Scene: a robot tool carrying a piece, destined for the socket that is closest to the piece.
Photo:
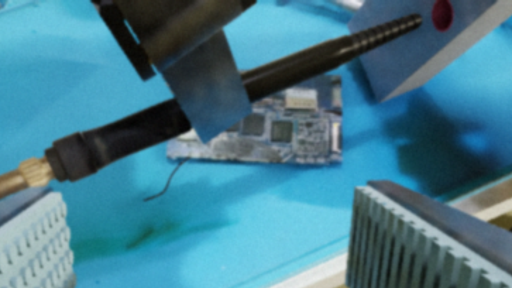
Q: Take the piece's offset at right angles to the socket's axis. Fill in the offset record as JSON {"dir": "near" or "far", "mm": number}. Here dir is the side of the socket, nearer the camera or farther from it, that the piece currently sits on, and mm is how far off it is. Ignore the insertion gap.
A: {"dir": "far", "mm": 7}
